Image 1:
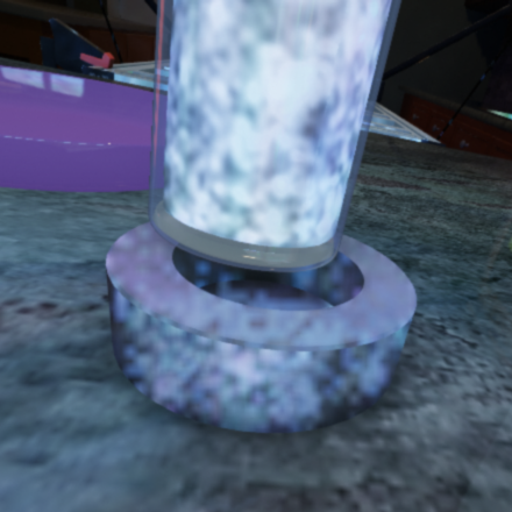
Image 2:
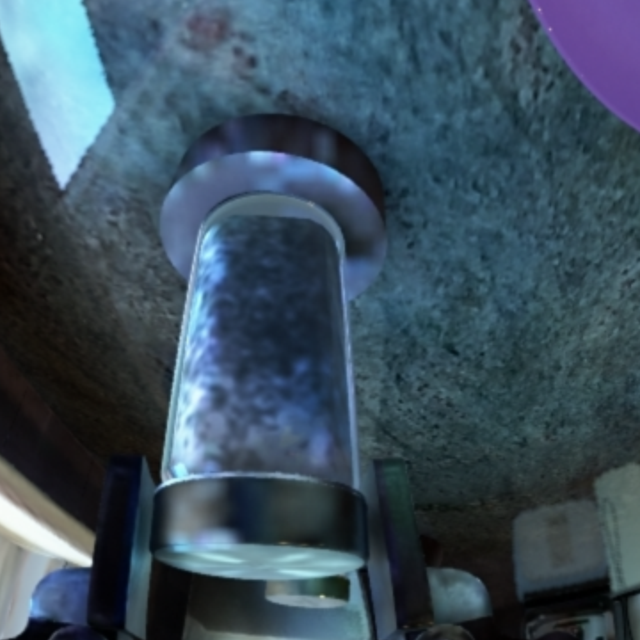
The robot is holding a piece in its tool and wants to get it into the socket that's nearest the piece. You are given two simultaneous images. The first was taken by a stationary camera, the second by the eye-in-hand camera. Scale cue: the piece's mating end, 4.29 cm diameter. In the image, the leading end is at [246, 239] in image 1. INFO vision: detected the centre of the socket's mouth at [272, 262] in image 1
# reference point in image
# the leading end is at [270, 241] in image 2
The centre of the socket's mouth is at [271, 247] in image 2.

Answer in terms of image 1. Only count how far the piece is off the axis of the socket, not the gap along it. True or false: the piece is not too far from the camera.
False
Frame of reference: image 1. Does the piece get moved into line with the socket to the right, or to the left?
right
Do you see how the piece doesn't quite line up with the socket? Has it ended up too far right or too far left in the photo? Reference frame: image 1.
It's ended up too far left.
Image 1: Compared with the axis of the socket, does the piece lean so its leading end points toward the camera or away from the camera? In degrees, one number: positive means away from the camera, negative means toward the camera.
-4
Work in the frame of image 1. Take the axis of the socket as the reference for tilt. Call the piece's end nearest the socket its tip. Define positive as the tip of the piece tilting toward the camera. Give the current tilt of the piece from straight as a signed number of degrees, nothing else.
4
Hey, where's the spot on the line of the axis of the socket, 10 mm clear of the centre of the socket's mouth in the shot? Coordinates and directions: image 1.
[277, 222]
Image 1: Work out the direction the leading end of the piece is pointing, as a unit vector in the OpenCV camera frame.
[-0.23, 0.86, 0.45]
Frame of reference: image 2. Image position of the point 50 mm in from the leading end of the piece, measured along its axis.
[264, 393]
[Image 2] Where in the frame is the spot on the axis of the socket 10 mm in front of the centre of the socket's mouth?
[267, 271]
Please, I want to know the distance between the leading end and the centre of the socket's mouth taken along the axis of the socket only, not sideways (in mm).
4 mm
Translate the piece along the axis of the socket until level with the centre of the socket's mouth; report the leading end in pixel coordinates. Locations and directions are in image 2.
[272, 231]
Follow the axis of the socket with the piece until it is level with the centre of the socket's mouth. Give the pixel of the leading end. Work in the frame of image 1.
[244, 256]
